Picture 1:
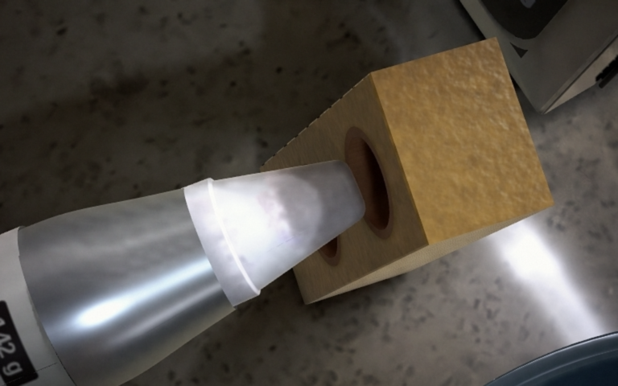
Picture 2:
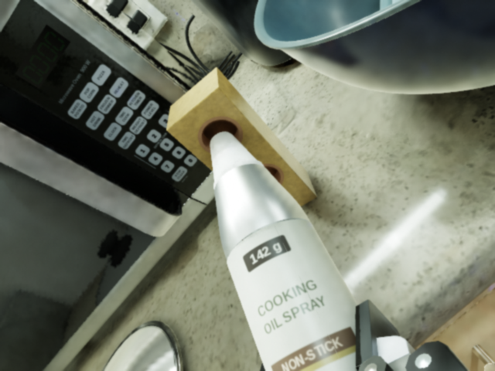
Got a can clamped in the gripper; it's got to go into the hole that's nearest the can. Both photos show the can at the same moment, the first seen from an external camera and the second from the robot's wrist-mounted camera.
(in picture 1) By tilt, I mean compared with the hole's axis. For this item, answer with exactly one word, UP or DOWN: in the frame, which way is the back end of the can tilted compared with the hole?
DOWN

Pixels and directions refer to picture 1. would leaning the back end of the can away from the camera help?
no

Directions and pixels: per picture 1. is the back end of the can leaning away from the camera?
yes
